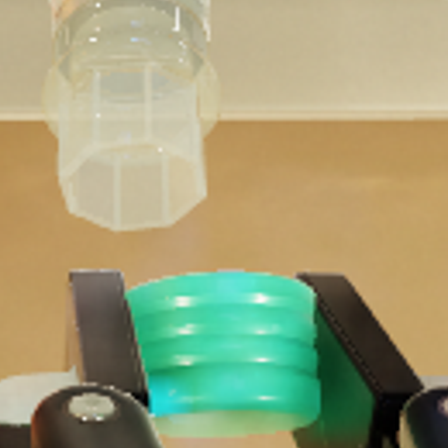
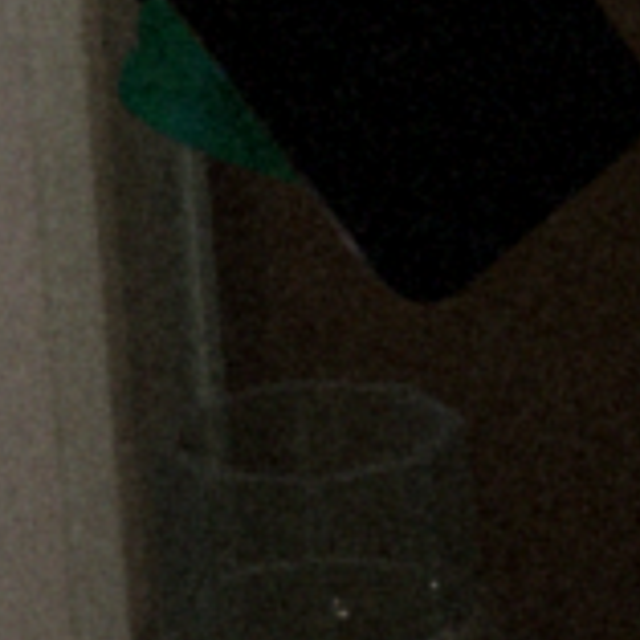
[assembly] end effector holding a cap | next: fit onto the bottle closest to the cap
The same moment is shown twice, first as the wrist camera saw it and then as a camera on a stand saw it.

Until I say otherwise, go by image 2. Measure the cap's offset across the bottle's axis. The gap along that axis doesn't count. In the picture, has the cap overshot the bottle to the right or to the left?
It has overshot to the right.
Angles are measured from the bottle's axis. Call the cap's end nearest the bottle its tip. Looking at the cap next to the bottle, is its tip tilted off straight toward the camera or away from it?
Its tip is tilted off toward the camera.
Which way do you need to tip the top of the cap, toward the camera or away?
toward
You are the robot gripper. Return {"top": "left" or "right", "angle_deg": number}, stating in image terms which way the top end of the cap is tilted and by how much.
{"top": "right", "angle_deg": 19}
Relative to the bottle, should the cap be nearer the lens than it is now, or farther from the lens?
Nearer
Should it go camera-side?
Yes.
